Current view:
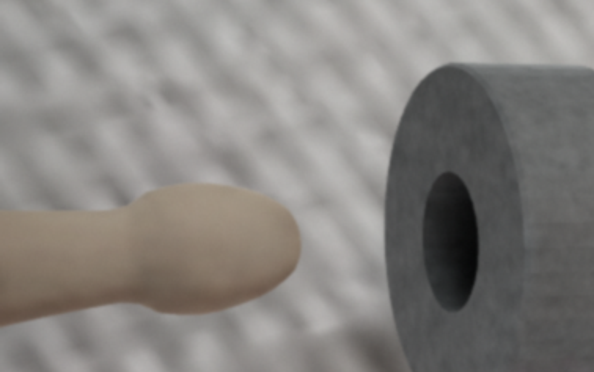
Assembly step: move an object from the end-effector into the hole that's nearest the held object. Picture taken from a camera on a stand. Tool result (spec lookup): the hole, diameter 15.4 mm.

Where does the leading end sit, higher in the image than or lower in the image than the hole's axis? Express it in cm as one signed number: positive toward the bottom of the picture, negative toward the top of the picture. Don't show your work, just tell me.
-0.07
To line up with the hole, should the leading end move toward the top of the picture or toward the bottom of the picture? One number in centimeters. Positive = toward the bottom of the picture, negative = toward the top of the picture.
0.07
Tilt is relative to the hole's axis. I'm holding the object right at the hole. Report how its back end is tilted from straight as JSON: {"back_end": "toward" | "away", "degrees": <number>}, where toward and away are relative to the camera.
{"back_end": "away", "degrees": 3.8}
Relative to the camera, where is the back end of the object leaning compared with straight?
Away from the camera
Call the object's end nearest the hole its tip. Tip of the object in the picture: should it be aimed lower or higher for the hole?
lower
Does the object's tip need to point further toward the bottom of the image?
Yes
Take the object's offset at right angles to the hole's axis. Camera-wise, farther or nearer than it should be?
Nearer
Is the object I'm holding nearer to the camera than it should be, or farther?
It's nearer than it should be.
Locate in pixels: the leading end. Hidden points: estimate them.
(297, 238)
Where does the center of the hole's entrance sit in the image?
(449, 242)
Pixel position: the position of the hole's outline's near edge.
(478, 241)
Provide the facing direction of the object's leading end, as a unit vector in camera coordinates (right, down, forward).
[0.88, -0.13, 0.46]
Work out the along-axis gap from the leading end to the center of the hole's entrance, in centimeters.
1.85
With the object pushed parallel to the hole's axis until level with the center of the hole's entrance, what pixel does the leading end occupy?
(462, 235)
